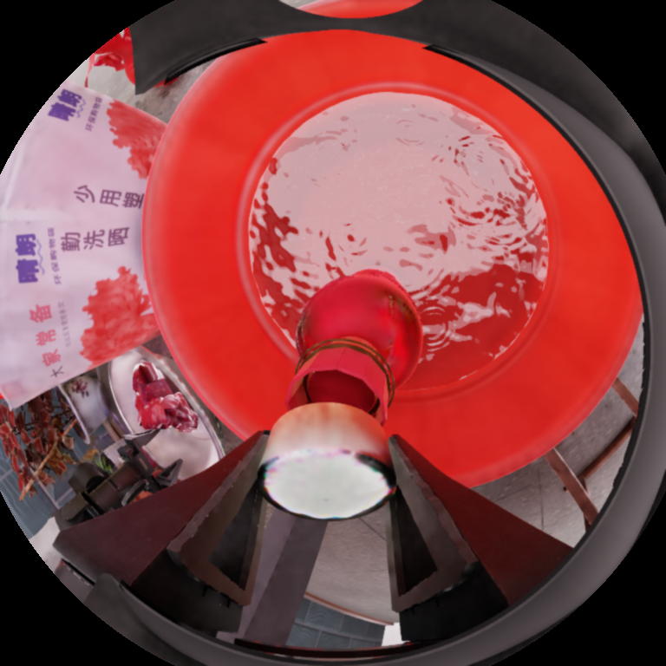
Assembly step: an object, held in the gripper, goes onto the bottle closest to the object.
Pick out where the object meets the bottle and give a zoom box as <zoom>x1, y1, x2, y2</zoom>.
<zoom>240, 290, 490, 540</zoom>
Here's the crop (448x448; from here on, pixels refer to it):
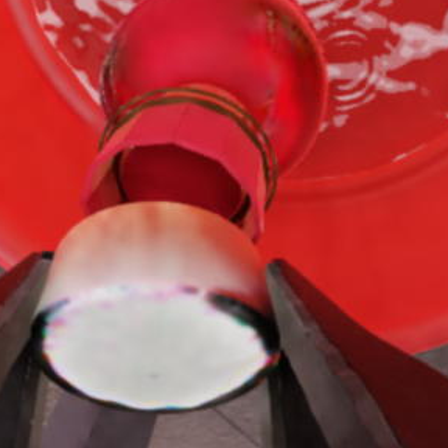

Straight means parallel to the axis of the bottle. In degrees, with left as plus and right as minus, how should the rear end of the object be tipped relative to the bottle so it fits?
+12°

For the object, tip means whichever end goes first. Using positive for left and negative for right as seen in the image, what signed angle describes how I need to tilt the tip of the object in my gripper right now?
-12°

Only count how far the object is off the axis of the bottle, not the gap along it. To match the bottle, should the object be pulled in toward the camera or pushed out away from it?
Pulled in

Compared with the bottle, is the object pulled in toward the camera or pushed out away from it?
Pushed out
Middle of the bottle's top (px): (168, 219)
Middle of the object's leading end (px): (157, 280)
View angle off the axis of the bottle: 39°
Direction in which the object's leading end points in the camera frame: [0.02, -0.37, 0.93]
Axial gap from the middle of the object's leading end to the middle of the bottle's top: 6.6 mm
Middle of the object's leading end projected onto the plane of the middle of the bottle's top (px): (164, 261)
